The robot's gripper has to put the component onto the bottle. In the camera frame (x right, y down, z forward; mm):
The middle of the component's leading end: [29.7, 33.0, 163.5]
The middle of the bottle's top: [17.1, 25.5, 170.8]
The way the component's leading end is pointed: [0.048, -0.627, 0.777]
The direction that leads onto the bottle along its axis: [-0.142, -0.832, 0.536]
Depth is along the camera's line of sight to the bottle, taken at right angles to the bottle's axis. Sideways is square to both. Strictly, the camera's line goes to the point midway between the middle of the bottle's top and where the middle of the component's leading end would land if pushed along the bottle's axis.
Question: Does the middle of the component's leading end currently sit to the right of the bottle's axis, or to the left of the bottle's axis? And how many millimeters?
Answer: 11 mm right
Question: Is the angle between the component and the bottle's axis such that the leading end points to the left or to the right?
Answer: right
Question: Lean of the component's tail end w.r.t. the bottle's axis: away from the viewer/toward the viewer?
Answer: toward
